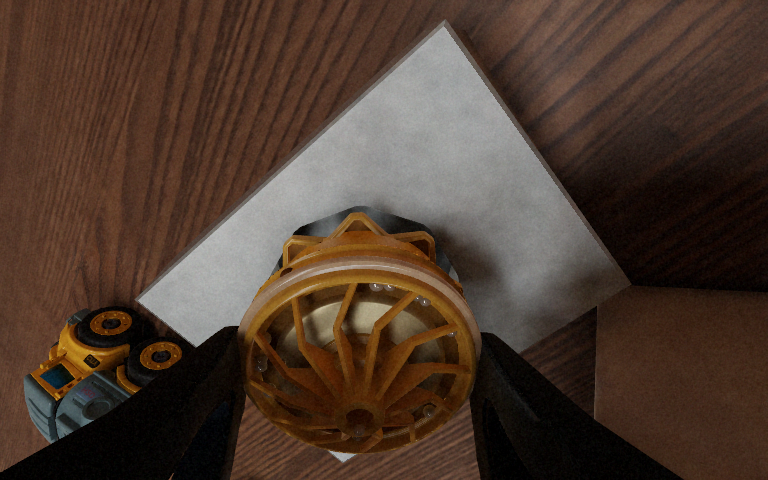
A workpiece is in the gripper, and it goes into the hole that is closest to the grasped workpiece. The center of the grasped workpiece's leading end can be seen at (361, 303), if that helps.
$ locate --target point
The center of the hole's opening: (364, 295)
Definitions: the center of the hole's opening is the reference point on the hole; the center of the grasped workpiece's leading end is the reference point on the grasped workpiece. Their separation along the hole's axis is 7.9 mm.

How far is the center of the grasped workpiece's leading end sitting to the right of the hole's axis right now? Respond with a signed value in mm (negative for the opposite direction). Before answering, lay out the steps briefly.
Leading end at (361, 303), hole at (364, 295)
Gap along the axis ≈ 7.9 mm
Pushed straight in, it lands at (362, 287)
Its miss has a component of 2.0 px to the left
Scale that way ≈ 3.69 px/mm
Offset = 2.0 / 3.69 = 0.5 mm
Answer: -0.5
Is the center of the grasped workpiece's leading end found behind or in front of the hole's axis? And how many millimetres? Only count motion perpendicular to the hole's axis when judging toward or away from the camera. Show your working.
Leading end at (361, 303), hole at (364, 295)
Gap along the axis ≈ 7.9 mm
Pushed straight in, it lands at (362, 287)
Its miss has a component of 7.3 px toward the viewer
Scale that way ≈ 3.17 px/mm
Offset = 7.3 / 3.17 = 2.3 mm
Answer: in front, 2.3 mm
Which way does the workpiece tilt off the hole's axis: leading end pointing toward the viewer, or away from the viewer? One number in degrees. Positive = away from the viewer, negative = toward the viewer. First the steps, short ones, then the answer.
If it were straight, the workpiece would be seen about 33° from end-on
It's seen about 35° from end-on
Its tail end leans 35 - 33 = 2° away from the viewer, so its leading end points toward the viewer
Answer: -2
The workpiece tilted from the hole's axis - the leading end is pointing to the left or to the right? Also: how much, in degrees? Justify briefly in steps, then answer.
Leading end at (361, 303)
30 mm back along its center line: (357, 394)
If it were straight, that would be at (355, 389)
The difference has a component of 2.2 px to the right
At about 5.2 px/mm, that's 2.2 / 5.2 = 0.4 mm
Its tail end leans asin(0.4 / 30) = 1° that way, so its leading end points to the left
Answer: left, 1 deg
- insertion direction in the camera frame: [-0.01, -0.41, 0.91]
